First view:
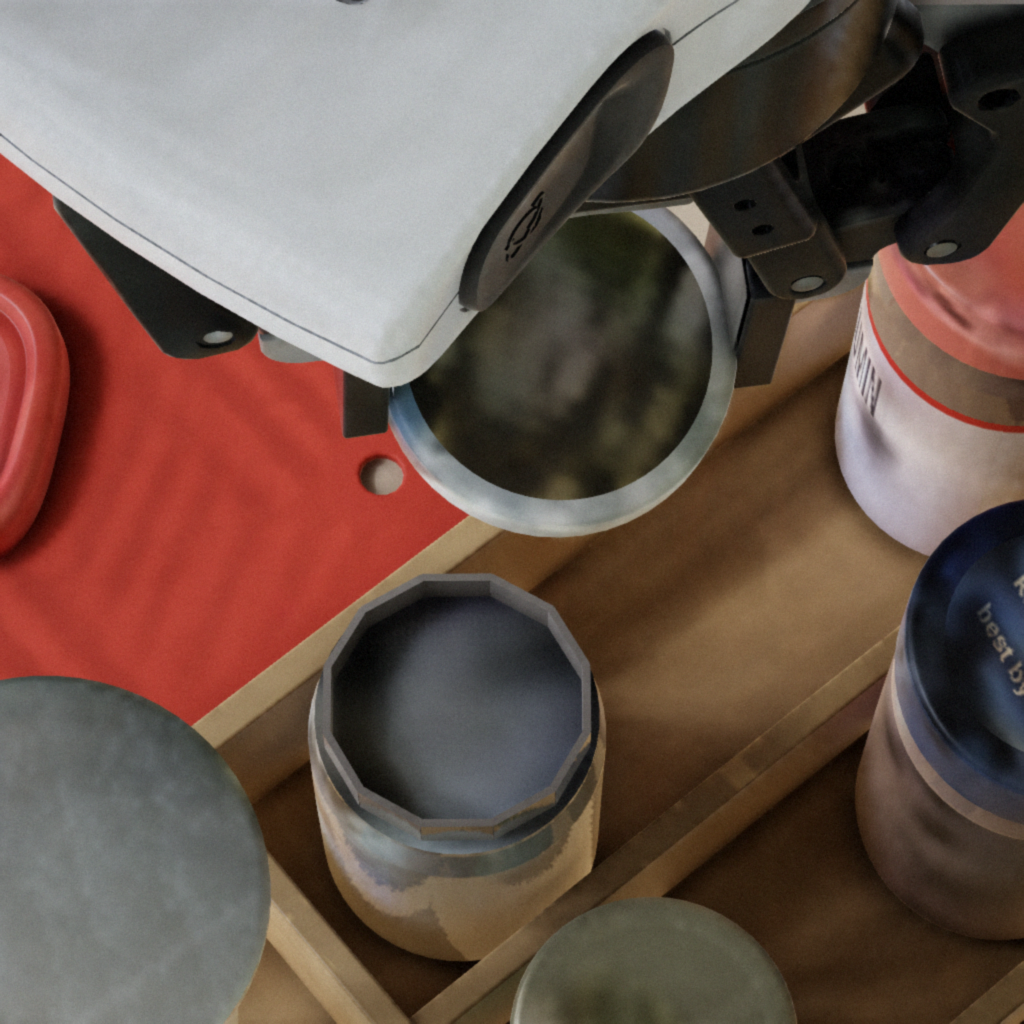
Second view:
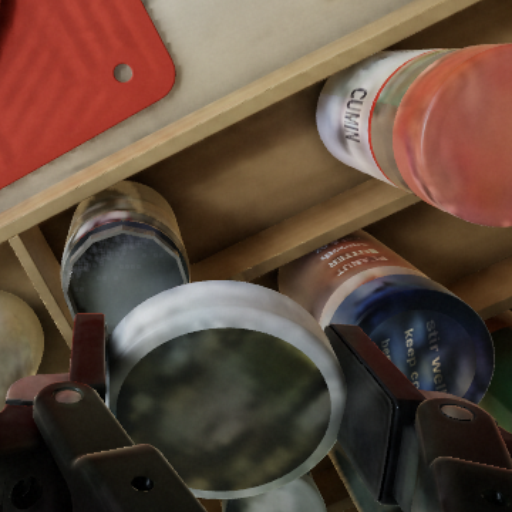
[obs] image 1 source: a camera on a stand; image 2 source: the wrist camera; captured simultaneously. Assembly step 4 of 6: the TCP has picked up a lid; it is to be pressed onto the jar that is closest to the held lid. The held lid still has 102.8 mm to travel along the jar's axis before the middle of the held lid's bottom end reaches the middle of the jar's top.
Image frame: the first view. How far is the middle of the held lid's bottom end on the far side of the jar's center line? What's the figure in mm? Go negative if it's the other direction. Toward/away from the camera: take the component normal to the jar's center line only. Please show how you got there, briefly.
The first view: leading end at (552, 360), jar at (456, 698)
The second view: leading end at (214, 377), jar at (125, 290)
Let g be the gap along the axis, d the offset away from the first view's camera, and s the offset to the right in the first view
s ≈ 16.4 mm
In the first view it looks 50.8 mm out along the axis: 0.33 g + 0.94 d - 0.04 s = 50.8
In the second view it looks 20.6 mm out along the axis: 0.33 g - 0.92 d + 0.21 s = 20.6
Solving: g = 103.4 mm, d = 18.4 mm
Answer: 18.4
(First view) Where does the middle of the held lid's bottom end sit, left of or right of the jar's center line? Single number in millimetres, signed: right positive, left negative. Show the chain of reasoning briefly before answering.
Leading end at (552, 360), jar at (456, 698)
Gap along the axis ≈ 102.8 mm
Pushed straight on, it lands at (547, 601)
Its miss has a component of 92.4 px right
Scale that way ≈ 5.62 px/mm
Offset = 92.4 / 5.62 = 16.4 mm
Answer: 16.4
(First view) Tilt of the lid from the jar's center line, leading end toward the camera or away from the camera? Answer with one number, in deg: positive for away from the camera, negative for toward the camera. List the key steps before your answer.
Leading end at (552, 360)
10 mm back along its center line: (556, 347)
If it were straight, that would be at (553, 332)
The difference has a component of 14.5 px toward the camera
At about 6.05 px/mm, that's 14.5 / 6.05 = 2.4 mm
Its tail end leans asin(2.4 / 10) = 14° that way, so its leading end points away from the camera
Answer: 14
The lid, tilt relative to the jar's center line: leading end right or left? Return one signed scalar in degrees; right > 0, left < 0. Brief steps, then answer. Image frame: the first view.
Leading end at (552, 360)
10 mm back along its center line: (556, 347)
If it were straight, that would be at (553, 332)
The difference has a component of 3.0 px right
At about 6.67 px/mm, that's 3.0 / 6.67 = 0.4 mm
Its tail end leans asin(0.4 / 10) = 2° that way, so its leading end points left
Answer: -2
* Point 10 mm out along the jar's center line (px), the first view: (455, 679)
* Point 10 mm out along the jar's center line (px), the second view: (125, 299)
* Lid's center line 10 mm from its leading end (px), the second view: (219, 408)
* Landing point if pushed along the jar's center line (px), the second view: (177, 254)
